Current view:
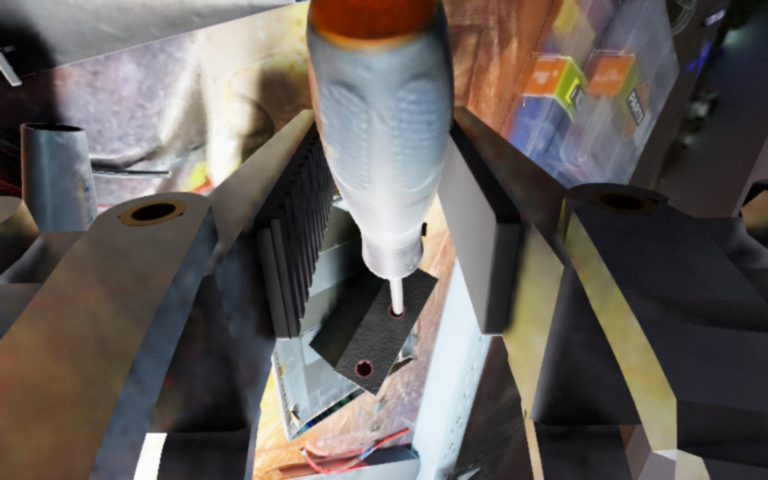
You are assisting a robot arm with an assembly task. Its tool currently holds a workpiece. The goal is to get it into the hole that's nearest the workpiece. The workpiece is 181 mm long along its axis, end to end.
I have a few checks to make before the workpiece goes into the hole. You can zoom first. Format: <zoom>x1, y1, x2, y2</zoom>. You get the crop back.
<zoom>340, 270, 440, 370</zoom>
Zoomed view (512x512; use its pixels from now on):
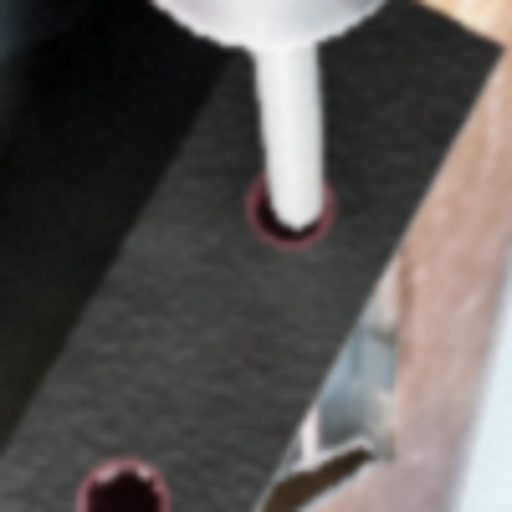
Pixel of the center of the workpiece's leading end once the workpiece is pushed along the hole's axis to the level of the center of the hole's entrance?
[298, 224]
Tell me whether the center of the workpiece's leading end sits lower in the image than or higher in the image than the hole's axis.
lower
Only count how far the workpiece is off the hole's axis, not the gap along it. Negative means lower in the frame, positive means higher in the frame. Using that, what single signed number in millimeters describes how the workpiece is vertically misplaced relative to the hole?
-2.1 mm
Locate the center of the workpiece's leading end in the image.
[299, 221]
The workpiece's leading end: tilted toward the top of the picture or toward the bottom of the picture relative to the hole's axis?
down
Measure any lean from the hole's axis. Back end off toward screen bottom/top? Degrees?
Toward screen top, 8°
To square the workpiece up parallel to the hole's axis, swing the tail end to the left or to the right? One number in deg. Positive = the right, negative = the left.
+3
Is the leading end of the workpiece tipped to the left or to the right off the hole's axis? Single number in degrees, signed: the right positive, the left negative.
+3
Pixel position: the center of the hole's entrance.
[290, 205]
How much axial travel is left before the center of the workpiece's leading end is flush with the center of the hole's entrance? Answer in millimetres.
Can't tell exactly from nearly end-on: about 0 to 12 mm. A look from the side would settle it.
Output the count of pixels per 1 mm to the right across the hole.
9.1
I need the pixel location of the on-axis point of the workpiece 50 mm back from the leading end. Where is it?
[292, 55]
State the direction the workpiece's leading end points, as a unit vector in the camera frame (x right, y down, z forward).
[0.04, 0.45, 0.89]
